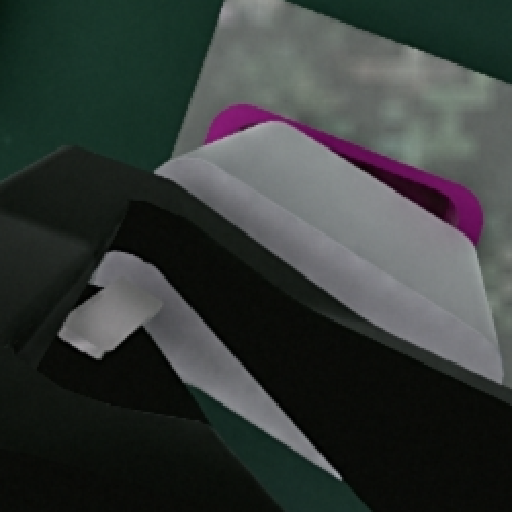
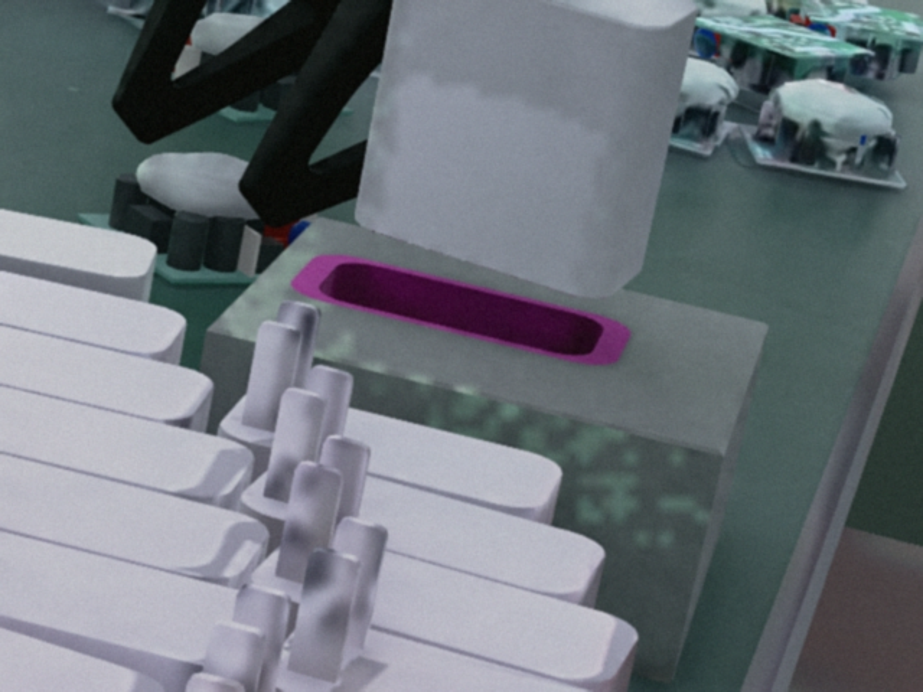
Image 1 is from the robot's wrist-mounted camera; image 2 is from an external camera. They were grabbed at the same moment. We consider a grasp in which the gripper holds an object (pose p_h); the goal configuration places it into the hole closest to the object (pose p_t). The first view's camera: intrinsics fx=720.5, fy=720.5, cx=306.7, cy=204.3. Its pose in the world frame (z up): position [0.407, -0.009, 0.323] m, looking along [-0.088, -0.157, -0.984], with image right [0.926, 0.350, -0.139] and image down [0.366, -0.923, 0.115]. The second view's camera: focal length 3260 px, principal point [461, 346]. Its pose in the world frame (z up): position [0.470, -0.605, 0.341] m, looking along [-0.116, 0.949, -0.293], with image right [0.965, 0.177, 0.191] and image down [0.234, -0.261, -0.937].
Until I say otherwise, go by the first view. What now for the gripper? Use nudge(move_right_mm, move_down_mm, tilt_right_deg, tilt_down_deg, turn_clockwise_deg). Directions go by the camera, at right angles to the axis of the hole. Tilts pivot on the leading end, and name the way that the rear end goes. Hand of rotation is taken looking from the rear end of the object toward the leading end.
nudge(-3.7, -1.8, 2, -5, -11)
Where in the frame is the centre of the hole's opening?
[328, 218]
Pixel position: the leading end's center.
[339, 237]
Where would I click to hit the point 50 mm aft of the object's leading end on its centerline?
[291, 332]
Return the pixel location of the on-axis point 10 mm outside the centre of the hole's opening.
[322, 224]
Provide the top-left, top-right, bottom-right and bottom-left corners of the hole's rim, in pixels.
[238, 113], [468, 202], [417, 322], [196, 233]
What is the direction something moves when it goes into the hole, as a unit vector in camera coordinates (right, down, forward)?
[0.14, -0.11, 0.98]
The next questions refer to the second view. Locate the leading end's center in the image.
[497, 243]
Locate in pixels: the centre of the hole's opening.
[462, 308]
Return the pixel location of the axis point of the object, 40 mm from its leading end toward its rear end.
[539, 36]
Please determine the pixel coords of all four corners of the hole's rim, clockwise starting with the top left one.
[343, 258], [608, 321], [587, 360], [311, 294]
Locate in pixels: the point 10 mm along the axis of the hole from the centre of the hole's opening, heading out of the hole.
[472, 256]
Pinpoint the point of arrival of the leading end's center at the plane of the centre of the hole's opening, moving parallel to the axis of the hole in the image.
[483, 313]
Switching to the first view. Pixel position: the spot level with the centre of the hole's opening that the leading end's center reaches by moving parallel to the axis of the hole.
[345, 226]
